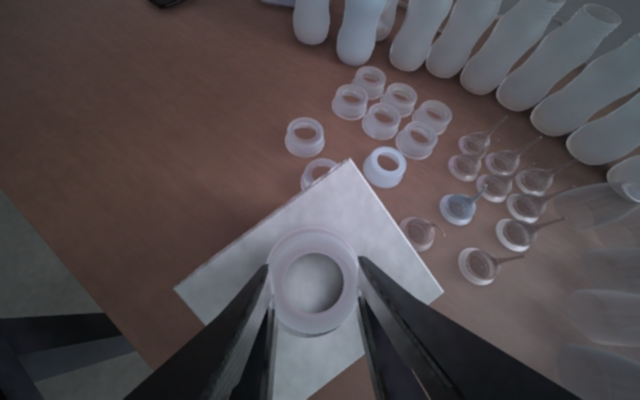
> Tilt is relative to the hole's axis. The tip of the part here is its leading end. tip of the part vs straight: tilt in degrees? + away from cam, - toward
+8°
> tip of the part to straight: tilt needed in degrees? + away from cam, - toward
-8°
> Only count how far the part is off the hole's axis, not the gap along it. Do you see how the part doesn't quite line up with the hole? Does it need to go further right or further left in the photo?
It needs to go further left.
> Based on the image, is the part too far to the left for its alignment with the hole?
No
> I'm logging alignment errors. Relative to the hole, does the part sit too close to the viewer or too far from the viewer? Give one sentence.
It sits too close to the viewer.
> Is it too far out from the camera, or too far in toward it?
Too far in toward the camera, 12.4 mm.
